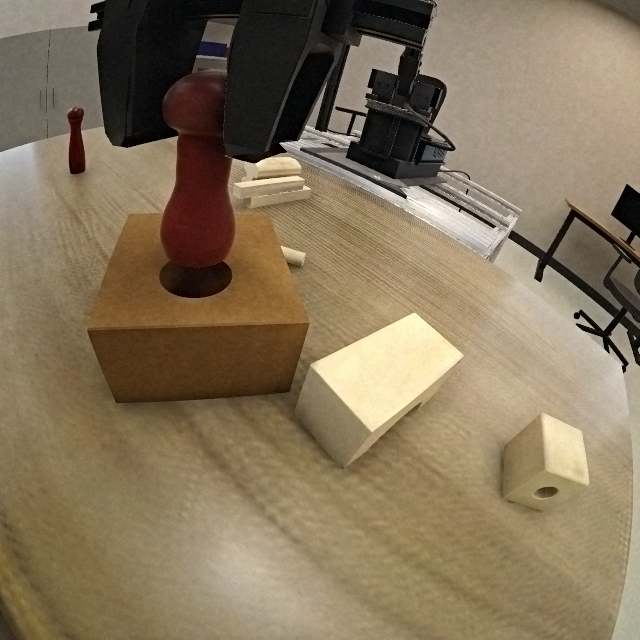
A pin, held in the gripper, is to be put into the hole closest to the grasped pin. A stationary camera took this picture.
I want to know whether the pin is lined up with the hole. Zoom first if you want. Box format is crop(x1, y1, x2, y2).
crop(50, 30, 360, 340)
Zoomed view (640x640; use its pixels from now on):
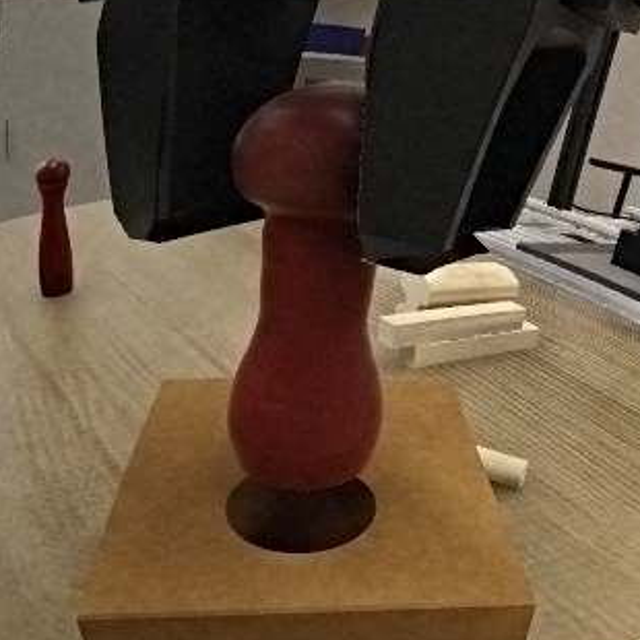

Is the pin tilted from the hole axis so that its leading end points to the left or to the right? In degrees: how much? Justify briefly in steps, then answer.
Leading end at [303, 452]
50 mm back along its center line: [338, 139]
If it were straight, that would be at [329, 138]
The difference has a component of 8.2 px to the right
At about 7.45 px/mm, that's 8.2 / 7.45 = 1.1 mm
Its top leans asin(1.1 / 50) = 1° that way, so its leading end points to the left
So: Left, 1°

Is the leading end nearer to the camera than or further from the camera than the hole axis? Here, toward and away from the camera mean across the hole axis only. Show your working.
Leading end at [303, 452], hole at [300, 503]
Gap along the axis ≈ 9.1 mm
Pushed straight in, it lands at [302, 497]
Its miss has a component of 6.3 px further from the camera
Scale that way ≈ 3.39 px/mm
Offset = 6.3 / 3.39 = 1.9 mm
So: Further
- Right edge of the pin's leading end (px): [372, 453]
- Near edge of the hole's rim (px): [301, 553]
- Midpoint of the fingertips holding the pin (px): [313, 243]
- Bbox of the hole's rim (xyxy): [225, 462, 376, 553]
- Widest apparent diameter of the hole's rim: 151 px
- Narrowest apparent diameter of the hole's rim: 91 px
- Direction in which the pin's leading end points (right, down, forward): [-0.26, 0.72, 0.64]
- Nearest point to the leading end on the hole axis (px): [301, 458]
